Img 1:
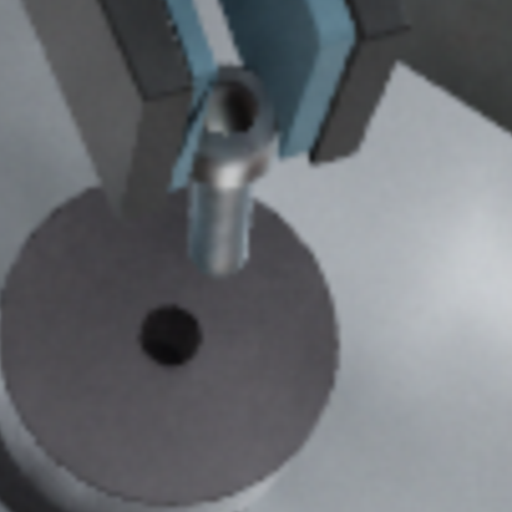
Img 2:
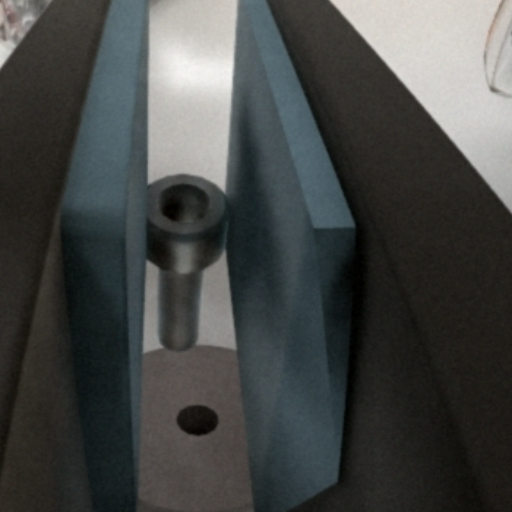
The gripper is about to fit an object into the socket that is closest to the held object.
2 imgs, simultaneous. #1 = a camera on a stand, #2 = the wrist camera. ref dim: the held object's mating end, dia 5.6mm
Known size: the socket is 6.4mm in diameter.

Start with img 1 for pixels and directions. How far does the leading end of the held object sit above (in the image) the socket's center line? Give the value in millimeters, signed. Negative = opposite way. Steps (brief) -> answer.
Leading end at (218, 253), socket at (170, 336)
Gap along the axis ≈ 20.4 mm
Pushed straight in, it lands at (193, 304)
Its miss has a component of 32.7 px toward the top of the picture
Scale that way ≈ 9.53 px/mm
Offset = 32.7 / 9.53 = 3.4 mm
So: 3.4
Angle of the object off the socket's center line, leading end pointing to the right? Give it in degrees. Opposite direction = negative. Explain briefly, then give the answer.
Leading end at (218, 253)
20 mm back along its center line: (224, 143)
If it were straight, that would be at (246, 195)
The difference has a component of 21.3 px to the left
At about 11.28 px/mm, that's 21.3 / 11.28 = 1.9 mm
Its back end leans asin(1.9 / 20) = 5° that way, so its leading end points to the right
So: 5
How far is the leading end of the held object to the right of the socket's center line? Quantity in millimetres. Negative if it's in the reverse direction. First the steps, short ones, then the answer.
Leading end at (218, 253), socket at (170, 336)
Gap along the axis ≈ 20.4 mm
Pushed straight in, it lands at (193, 304)
Its miss has a component of 22.1 px to the right
Scale that way ≈ 9.77 px/mm
Offset = 22.1 / 9.77 = 2.3 mm
So: 2.3
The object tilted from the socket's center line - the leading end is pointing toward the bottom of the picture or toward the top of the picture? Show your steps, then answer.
Leading end at (218, 253)
20 mm back along its center line: (224, 143)
If it were straight, that would be at (246, 195)
The difference has a component of 52.8 px toward the top of the picture
At about 10.92 px/mm, that's 52.8 / 10.92 = 4.8 mm
Its back end leans asin(4.8 / 20) = 14° that way, so its leading end points toward the bottom of the picture
So: down
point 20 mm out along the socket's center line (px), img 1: (193, 288)
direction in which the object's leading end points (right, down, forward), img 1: [-0.10, 0.40, 0.91]
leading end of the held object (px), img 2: (177, 336)
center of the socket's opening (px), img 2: (197, 419)
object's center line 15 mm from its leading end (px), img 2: (180, 267)
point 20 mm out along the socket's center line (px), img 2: (201, 325)
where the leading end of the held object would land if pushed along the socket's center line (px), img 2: (176, 432)
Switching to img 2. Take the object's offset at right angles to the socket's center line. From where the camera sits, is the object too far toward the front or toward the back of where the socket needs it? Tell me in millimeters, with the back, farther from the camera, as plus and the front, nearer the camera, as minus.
-2.6 mm
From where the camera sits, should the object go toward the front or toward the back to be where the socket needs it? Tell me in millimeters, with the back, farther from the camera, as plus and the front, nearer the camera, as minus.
+2.6 mm
